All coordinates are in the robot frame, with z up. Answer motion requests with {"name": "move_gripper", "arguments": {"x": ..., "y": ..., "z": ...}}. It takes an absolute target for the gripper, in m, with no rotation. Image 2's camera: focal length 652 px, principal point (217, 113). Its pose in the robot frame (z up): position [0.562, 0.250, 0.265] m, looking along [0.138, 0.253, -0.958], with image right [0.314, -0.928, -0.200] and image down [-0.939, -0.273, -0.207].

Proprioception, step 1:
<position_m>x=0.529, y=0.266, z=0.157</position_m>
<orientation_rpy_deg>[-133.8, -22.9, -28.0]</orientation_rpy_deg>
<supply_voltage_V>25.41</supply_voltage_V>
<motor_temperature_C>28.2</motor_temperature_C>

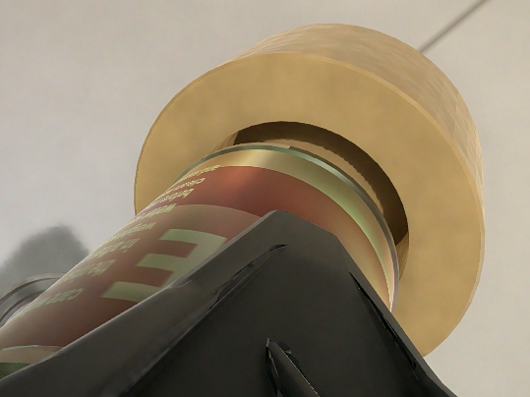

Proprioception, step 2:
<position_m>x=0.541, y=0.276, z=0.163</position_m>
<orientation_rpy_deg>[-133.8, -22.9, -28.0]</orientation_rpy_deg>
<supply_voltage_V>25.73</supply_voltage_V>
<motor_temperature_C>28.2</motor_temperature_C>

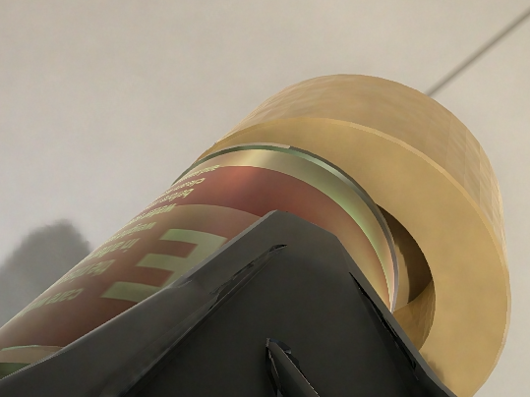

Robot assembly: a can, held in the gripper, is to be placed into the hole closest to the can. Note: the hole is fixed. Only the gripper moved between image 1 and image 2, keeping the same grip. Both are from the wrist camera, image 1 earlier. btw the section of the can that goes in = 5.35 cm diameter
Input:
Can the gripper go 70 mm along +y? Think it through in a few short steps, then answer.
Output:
Now at x=0.541, y=0.276, z=0.163
Move by x=0.000, y=0.070, z=0.000
x: 0.541 + 0.000 = 0.541
y: 0.276 + 0.070 = 0.346
z: 0.163 + 0.000 = 0.163
Final answer: {"name": "move_gripper", "arguments": {"x": 0.541, "y": 0.346, "z": 0.163}}

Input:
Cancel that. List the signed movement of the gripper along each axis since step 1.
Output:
x=0.012, y=0.010, z=0.006
